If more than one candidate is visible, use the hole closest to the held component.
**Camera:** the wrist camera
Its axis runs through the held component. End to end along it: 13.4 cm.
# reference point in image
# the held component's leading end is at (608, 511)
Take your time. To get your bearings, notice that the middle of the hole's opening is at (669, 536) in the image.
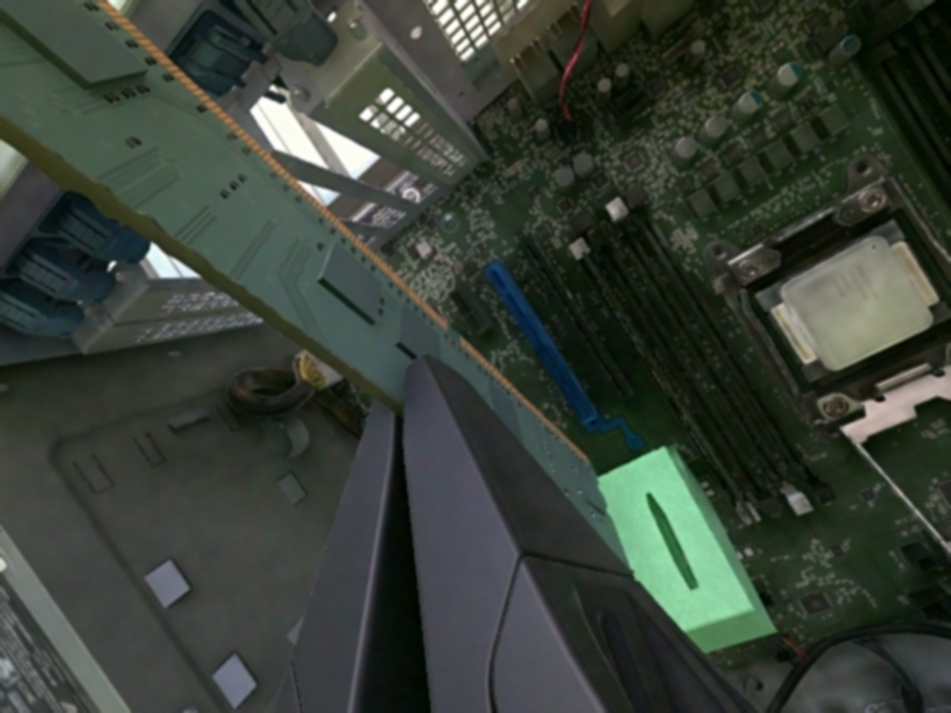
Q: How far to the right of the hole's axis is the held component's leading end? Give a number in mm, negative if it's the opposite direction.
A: -3
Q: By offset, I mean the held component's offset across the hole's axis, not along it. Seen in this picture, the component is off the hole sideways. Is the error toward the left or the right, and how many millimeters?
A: Toward the left, 3 mm
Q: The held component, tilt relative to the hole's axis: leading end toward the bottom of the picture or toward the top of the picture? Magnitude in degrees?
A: Down, 1°
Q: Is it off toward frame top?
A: No
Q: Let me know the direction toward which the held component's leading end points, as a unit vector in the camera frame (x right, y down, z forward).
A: [0.61, 0.57, 0.55]
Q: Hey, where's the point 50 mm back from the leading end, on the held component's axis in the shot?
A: (493, 414)
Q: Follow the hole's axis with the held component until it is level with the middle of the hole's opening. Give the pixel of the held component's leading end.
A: (667, 562)
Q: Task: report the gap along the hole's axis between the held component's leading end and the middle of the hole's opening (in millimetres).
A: 44 mm
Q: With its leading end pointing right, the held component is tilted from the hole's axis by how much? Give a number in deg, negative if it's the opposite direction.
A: 1
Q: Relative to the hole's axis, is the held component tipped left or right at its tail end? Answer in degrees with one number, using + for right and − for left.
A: -1
